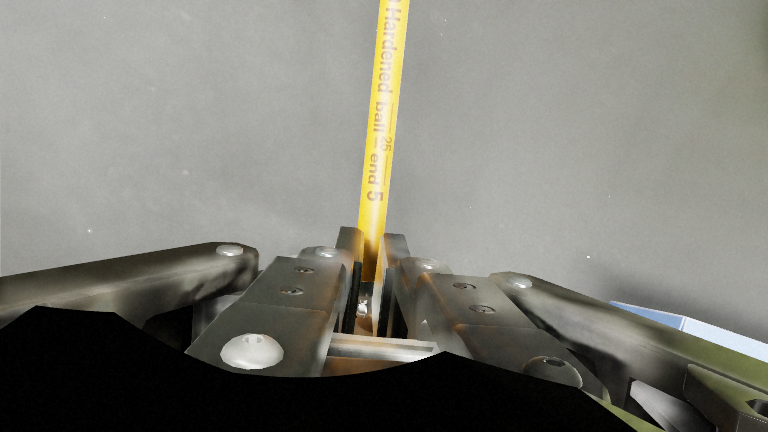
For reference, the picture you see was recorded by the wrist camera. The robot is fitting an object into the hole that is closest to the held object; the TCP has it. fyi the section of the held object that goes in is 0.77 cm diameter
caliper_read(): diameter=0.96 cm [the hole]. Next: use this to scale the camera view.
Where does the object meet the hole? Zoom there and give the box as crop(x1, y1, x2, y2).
crop(270, 220, 420, 370)
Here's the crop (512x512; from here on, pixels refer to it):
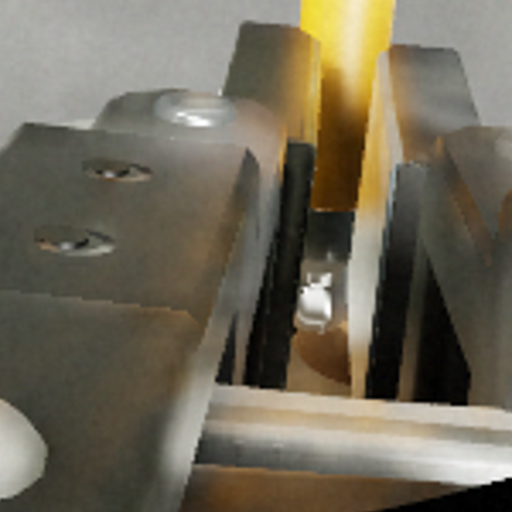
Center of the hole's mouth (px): [347, 351]
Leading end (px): [314, 325]
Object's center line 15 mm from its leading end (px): [331, 156]
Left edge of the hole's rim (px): [294, 335]
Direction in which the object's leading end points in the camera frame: [-0.10, 0.98, 0.16]
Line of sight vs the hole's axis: 57°
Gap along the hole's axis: 0.0015 m
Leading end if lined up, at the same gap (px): [352, 337]
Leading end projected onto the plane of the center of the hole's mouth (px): [310, 339]

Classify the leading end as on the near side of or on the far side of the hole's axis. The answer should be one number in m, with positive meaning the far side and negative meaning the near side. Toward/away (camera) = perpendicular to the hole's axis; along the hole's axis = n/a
0.0000

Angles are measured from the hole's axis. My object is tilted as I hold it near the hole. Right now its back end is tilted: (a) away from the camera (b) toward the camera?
a

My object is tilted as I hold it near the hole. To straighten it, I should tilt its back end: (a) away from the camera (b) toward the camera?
b

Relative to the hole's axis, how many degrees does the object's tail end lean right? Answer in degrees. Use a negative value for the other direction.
-11

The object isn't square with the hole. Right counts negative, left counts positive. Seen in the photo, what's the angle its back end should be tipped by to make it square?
-11°
